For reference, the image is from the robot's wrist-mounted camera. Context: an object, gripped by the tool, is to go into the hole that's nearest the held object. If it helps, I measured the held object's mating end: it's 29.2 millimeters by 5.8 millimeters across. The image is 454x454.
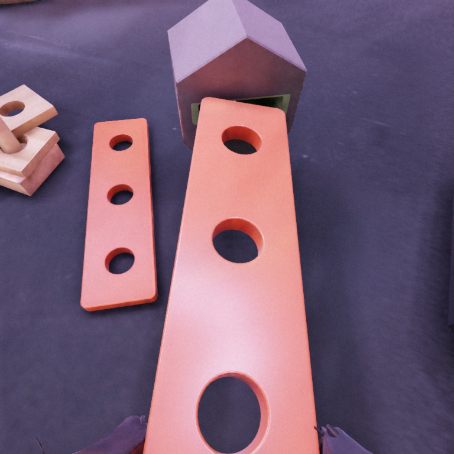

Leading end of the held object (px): (242, 109)
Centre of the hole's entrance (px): (240, 109)
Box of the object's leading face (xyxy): [201, 95, 283, 122]
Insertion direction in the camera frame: [-0.18, -0.84, 0.50]
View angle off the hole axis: 40°
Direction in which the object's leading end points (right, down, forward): [0.05, -0.84, 0.54]
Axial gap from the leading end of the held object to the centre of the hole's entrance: 6 mm
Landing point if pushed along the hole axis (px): (239, 99)
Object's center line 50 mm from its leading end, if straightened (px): (282, 231)
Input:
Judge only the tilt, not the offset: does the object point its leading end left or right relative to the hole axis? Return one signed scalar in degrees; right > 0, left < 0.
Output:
12
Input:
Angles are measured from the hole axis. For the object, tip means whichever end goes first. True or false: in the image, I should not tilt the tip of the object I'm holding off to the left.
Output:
False
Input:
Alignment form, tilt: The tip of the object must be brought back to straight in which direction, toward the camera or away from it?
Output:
The tip must be brought back 6° toward the camera.
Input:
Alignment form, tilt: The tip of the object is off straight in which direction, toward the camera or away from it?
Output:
The tip is off straight by 6° away from the camera.
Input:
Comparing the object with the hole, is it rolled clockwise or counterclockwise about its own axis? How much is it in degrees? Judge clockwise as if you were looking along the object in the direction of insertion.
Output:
Clockwise, 7°
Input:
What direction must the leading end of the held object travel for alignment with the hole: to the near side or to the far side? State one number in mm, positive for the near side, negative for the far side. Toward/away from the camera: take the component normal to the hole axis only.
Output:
-5
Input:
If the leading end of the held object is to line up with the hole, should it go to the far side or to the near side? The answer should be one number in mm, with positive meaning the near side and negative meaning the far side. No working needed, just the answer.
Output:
-5
